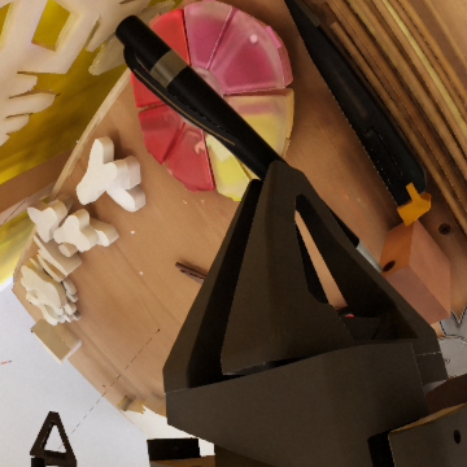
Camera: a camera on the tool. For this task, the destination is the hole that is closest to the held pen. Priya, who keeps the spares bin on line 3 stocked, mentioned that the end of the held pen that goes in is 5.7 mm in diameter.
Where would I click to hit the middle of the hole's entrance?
(388, 266)
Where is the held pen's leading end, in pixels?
(381, 271)
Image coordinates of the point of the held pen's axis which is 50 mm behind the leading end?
(303, 199)
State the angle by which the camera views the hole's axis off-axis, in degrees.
65°
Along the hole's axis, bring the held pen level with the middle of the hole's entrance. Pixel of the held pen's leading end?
(383, 274)
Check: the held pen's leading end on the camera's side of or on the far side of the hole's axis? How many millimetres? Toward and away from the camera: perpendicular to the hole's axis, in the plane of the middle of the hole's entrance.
Camera's side, 2.6 mm
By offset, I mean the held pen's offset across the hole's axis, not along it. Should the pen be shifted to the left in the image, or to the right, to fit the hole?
It should be shifted to the right.
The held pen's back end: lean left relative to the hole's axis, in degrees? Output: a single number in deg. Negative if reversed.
5
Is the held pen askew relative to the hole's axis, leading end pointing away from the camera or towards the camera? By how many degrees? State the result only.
Away, 11°
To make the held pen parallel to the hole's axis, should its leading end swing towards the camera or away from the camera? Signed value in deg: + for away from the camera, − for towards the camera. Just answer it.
-11
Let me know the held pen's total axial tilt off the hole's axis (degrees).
12°
